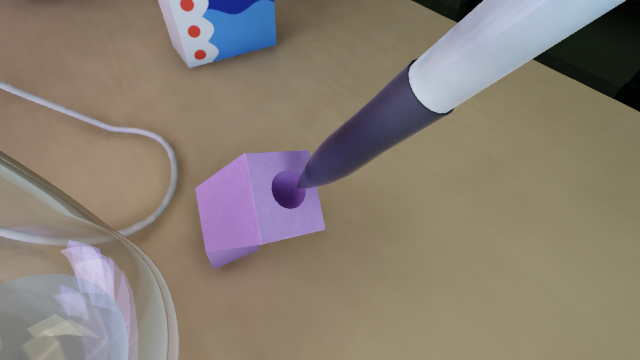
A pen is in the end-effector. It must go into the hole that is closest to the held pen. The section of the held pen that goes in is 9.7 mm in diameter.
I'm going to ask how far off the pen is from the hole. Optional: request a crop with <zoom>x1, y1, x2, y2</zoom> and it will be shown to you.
<zoom>250, 120, 400, 270</zoom>
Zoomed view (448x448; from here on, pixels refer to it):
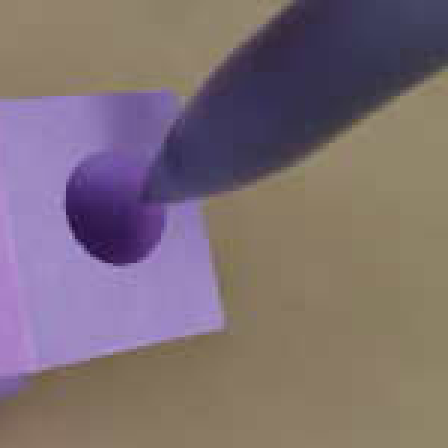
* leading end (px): (147, 197)
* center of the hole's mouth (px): (117, 207)
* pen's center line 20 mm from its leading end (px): (251, 119)
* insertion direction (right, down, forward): [-0.57, 0.21, 0.79]
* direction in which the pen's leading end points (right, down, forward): [-0.45, 0.31, 0.84]
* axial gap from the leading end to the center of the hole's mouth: 6.2 mm
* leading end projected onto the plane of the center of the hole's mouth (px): (114, 210)
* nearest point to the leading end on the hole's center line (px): (150, 194)
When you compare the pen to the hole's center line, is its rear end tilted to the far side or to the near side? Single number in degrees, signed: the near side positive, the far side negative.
+5
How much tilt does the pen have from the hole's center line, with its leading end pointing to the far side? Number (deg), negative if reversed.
+5
